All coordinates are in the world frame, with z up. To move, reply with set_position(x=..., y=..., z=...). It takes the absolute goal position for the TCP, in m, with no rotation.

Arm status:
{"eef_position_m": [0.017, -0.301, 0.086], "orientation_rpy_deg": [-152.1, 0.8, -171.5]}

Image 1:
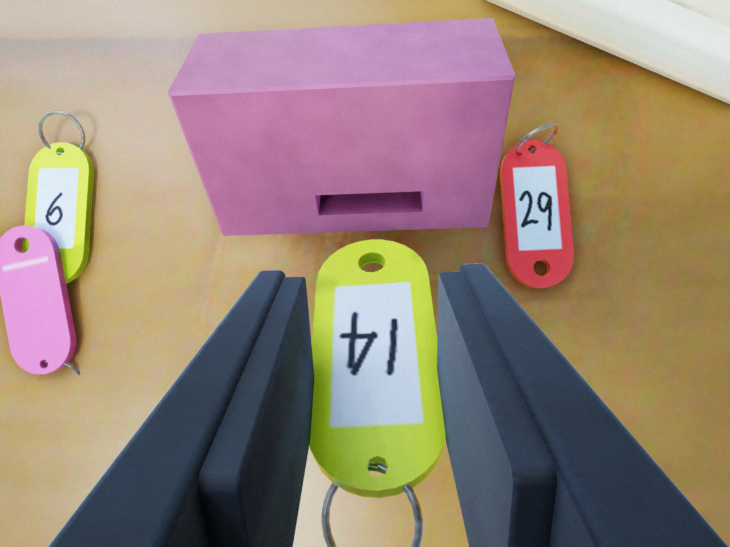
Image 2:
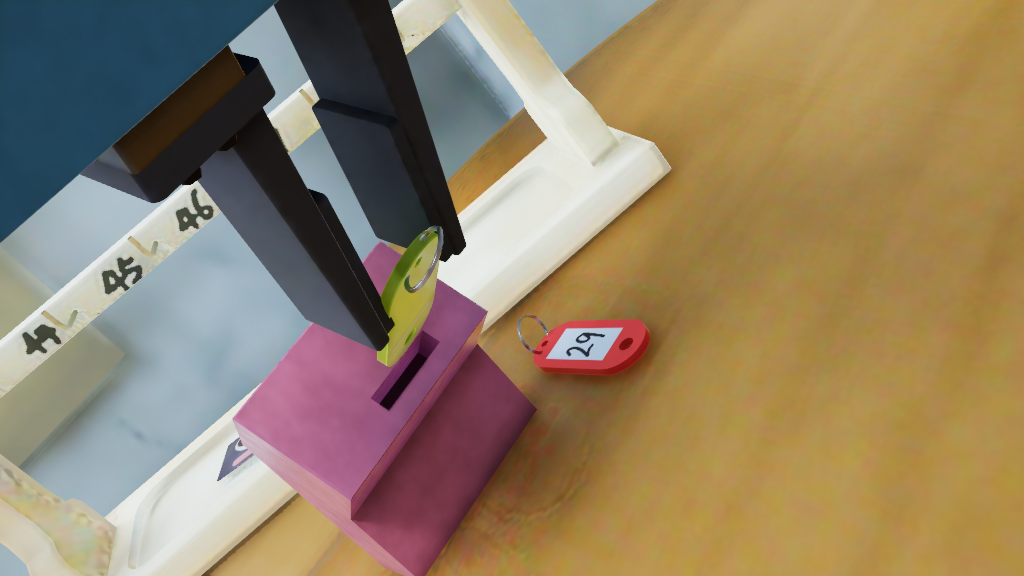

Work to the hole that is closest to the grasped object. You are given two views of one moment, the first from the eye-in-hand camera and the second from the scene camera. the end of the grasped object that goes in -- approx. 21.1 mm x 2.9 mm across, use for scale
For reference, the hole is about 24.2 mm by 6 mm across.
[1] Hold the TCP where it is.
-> set_position(x=0.017, y=-0.301, z=0.086)
